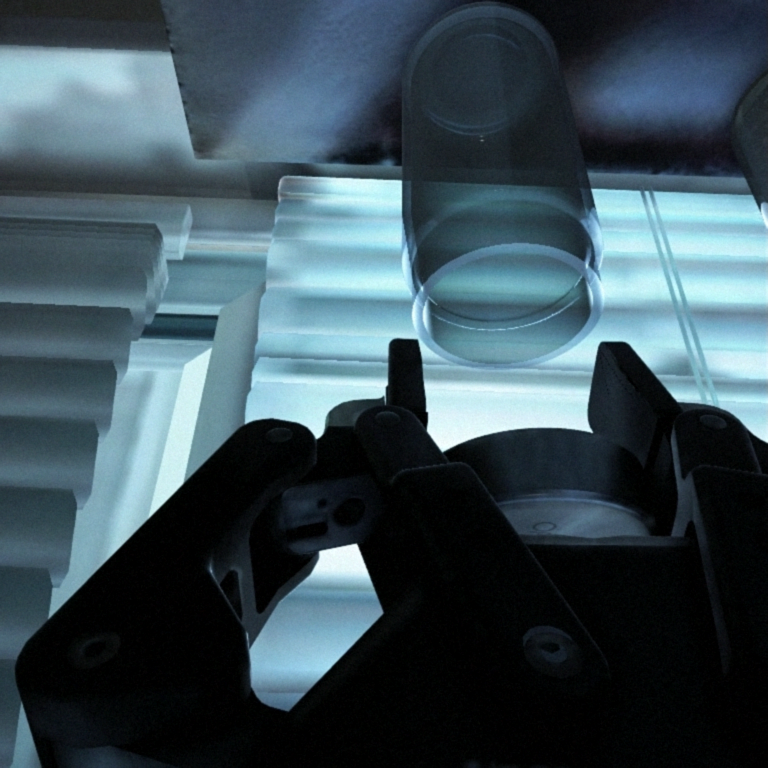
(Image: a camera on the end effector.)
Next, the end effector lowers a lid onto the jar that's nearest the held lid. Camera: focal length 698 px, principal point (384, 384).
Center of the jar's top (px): (506, 313)
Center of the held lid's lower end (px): (526, 484)
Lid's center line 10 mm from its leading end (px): (532, 531)
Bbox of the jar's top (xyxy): [411, 242, 603, 371]
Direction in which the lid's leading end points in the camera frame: [0.01, -0.82, 0.58]
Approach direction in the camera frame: [0.02, -0.81, 0.59]
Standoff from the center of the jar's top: 29 mm
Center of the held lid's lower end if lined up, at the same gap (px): (520, 435)
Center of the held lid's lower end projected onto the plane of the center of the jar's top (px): (513, 369)
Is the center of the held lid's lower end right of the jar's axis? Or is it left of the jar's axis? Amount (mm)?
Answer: 0 mm
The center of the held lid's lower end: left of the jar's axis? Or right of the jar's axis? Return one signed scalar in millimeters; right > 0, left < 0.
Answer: 0
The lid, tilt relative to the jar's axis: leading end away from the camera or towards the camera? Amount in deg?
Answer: Towards, 1 degree
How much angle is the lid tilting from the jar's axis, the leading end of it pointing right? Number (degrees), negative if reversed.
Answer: 0
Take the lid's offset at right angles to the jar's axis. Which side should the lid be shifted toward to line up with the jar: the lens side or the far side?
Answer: the lens side
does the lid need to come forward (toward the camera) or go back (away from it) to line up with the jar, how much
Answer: forward, 19 mm
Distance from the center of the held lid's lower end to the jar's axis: 19 mm
